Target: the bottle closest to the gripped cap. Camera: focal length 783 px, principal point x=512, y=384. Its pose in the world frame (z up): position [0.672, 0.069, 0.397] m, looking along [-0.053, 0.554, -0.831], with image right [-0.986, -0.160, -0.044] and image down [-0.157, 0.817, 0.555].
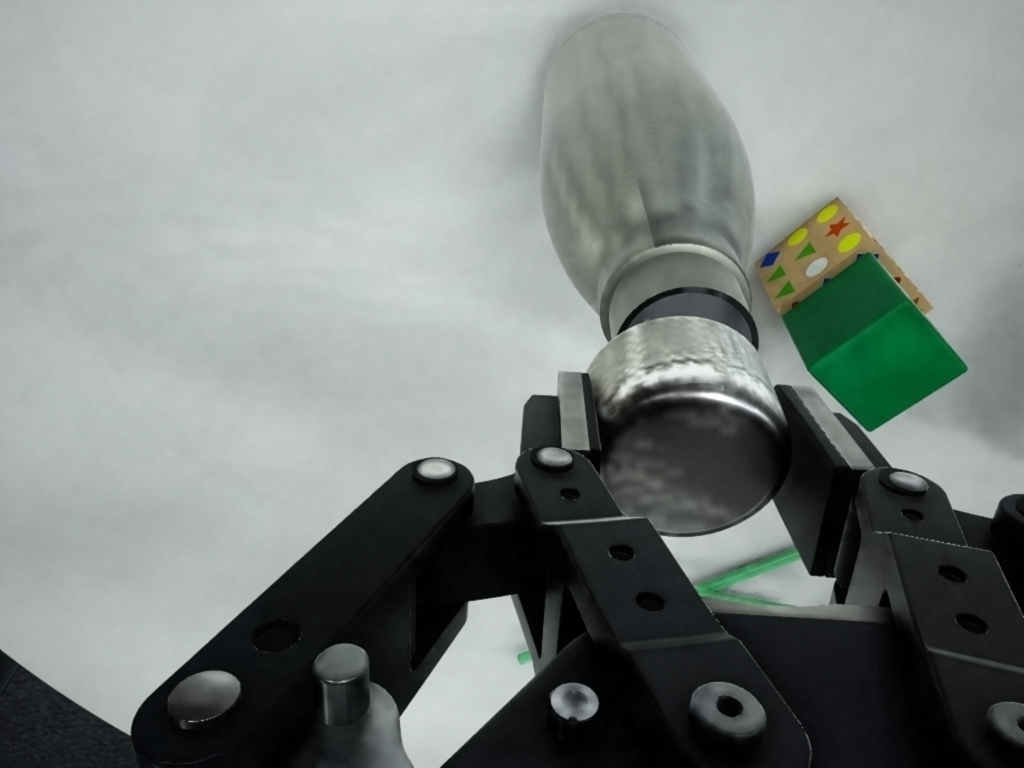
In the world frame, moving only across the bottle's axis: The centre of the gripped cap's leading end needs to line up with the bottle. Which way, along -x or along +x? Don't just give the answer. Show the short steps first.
Move right ≈ 4.9 mm, along [-0.89, -0.46, 0.00]
Move to the far side ≈ -2.3 mm, along [-0.46, 0.89, 0.00]
x: 4.9 × -0.89 + -2.3 × -0.46 = -3.3 mm
Answer: -x
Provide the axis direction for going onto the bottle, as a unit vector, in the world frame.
[0.00, 0.00, -1.00]
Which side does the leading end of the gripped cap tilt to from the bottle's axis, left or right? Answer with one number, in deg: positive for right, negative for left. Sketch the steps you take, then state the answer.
Leading end at x=671, y=391
20 mm back along its center line: x=684, y=451
If it were straight, that would be at x=684, y=449
The difference has a component of 0.4 px left
At about 5.25 px/mm, that's 0.4 / 5.25 = 0.1 mm
Its back end leans asin(0.1 / 20) = 0° that way
Answer: 0
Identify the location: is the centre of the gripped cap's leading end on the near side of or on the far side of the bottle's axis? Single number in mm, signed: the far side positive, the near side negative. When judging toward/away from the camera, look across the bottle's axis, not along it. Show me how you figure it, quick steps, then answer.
Leading end at x=671, y=391, bottle at x=685, y=351
Gap along the axis ≈ 10.8 mm
Pushed straight on, it lands at x=665, y=364
Its miss has a component of 8.7 px to the far side
Scale that way ≈ 3.73 px/mm
Offset = 8.7 / 3.73 = 2.3 mm
Answer: 2.3
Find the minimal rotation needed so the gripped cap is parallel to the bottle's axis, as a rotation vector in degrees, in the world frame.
[1, 0, 0]
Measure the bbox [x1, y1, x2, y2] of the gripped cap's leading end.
[580, 312, 764, 461]
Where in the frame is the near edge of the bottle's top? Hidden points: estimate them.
x=670, y=288
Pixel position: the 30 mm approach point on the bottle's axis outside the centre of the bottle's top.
x=707, y=432
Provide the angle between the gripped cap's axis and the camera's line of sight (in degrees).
36 deg
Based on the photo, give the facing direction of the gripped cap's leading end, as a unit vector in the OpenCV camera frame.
[0.04, -0.57, 0.82]
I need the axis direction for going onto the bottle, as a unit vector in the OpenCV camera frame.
[0.04, -0.56, 0.83]
